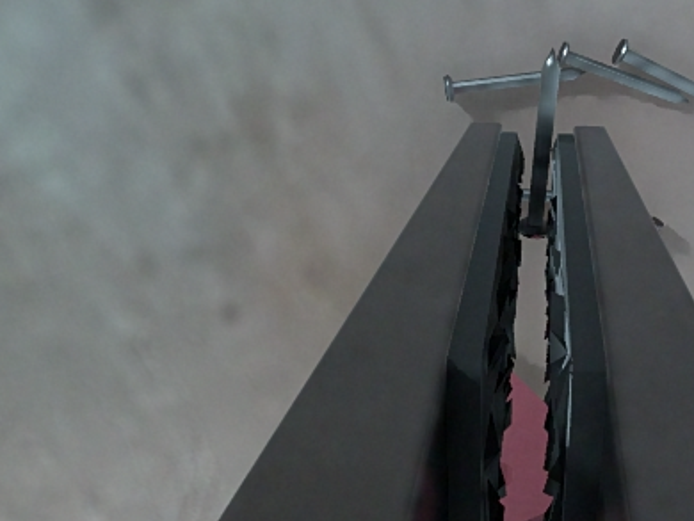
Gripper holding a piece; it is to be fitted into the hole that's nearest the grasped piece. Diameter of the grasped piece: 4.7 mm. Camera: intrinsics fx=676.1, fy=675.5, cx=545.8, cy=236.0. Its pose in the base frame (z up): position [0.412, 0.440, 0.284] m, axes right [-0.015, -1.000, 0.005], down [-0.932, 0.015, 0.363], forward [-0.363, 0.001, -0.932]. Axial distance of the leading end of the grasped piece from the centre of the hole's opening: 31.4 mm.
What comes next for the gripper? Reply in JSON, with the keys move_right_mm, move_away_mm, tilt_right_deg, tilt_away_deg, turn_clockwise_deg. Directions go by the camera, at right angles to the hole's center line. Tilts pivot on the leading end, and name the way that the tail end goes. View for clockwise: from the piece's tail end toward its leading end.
{"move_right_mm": -6.5, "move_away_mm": -9.2, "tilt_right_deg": -6, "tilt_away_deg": 11, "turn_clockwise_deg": 0}
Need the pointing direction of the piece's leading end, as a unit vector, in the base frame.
[-0.98, 0.11, -0.18]
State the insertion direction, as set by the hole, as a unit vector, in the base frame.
[-1.00, 0.00, 0.00]
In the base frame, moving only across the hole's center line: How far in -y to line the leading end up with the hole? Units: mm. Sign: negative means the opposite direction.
-6.0
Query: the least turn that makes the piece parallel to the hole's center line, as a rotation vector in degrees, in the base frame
[0, 11, 6]
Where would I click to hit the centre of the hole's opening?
(493, 475)
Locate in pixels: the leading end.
(534, 230)
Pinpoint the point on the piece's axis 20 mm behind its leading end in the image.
(549, 81)
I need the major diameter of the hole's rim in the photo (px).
42 px
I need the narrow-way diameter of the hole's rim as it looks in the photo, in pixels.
29 px
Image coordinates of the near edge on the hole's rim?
(493, 490)
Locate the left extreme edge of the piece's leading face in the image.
(516, 229)
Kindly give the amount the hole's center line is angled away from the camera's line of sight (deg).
49°
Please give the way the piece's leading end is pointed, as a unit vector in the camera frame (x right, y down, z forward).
[-0.10, 0.85, 0.53]
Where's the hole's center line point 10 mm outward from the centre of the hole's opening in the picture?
(490, 412)
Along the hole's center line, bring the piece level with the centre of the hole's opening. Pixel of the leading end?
(538, 429)
